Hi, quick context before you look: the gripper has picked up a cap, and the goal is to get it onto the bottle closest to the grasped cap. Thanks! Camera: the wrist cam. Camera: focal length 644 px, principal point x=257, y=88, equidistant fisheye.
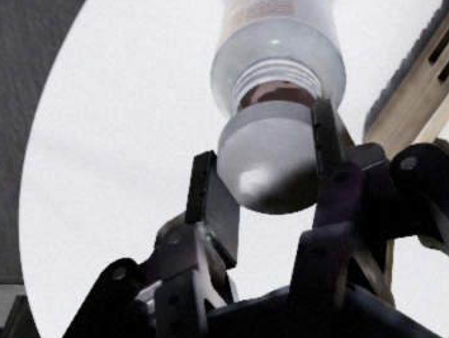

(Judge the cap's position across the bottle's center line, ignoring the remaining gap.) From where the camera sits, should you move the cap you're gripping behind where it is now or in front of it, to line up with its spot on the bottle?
Behind
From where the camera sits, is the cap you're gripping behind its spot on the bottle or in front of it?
In front
